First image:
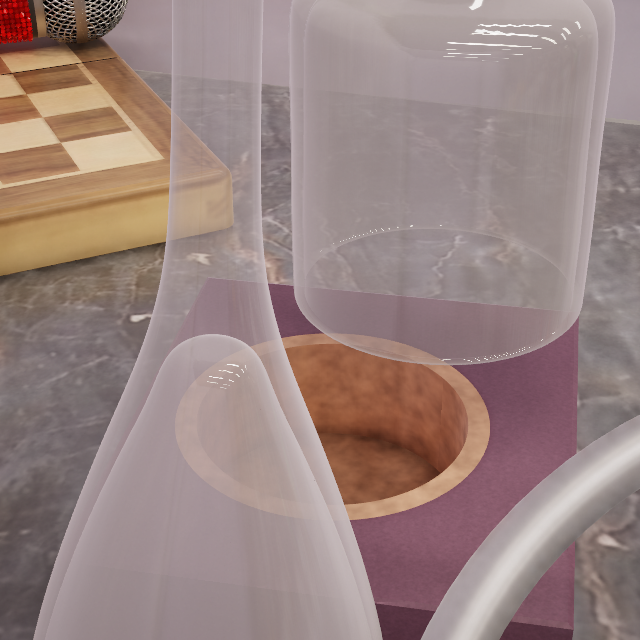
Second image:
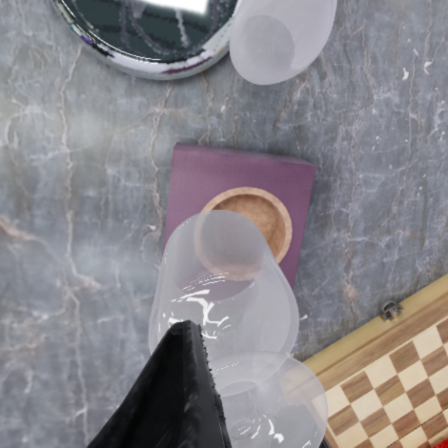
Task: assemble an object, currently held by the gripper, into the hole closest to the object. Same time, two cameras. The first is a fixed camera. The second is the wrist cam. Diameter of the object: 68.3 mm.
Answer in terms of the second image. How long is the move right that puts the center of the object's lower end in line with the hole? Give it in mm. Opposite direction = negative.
23.3

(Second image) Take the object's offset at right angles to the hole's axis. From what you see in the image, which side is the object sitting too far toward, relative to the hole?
The left

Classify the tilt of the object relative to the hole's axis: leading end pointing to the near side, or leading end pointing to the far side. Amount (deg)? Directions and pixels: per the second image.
1° to the near side

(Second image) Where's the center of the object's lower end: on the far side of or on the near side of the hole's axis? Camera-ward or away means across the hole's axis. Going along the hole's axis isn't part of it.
near side

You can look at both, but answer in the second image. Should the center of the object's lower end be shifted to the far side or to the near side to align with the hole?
far side
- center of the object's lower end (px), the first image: (437,289)
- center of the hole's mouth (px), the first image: (332,416)
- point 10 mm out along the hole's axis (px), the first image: (332,384)
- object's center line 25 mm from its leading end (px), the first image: (441,193)
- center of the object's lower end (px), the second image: (216,257)
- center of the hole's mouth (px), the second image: (244,235)
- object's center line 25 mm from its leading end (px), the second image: (219,278)
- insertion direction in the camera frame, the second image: [-0.20, -0.20, 0.96]
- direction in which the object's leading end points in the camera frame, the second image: [-0.21, -0.22, 0.95]
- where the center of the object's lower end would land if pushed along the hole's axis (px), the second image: (213,234)
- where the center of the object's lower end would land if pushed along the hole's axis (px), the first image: (429,426)

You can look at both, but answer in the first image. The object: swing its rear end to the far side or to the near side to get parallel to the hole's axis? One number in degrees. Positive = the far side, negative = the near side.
-1

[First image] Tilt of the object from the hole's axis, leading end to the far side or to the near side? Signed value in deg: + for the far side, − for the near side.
-1

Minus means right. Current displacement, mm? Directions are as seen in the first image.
-24.7 mm
